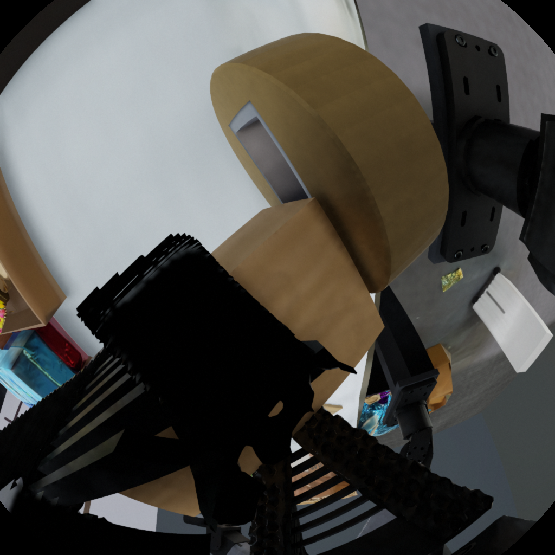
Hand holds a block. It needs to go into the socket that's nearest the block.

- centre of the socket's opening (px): (285, 188)
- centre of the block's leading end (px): (326, 266)
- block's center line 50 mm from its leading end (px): (218, 379)
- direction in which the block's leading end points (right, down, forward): [0.68, -0.68, 0.27]
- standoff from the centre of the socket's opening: 6 mm
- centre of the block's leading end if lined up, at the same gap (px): (271, 198)

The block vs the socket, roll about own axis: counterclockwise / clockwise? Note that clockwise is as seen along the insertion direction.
counterclockwise

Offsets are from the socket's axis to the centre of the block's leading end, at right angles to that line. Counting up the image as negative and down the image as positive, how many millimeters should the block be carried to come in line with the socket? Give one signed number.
-30 mm

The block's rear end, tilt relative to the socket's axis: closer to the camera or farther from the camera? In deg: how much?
closer, 15°

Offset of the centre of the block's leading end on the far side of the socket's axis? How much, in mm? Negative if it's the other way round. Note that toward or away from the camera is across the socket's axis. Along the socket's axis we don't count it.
-4

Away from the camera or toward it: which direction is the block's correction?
Away from the camera.
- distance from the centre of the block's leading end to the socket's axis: 30 mm
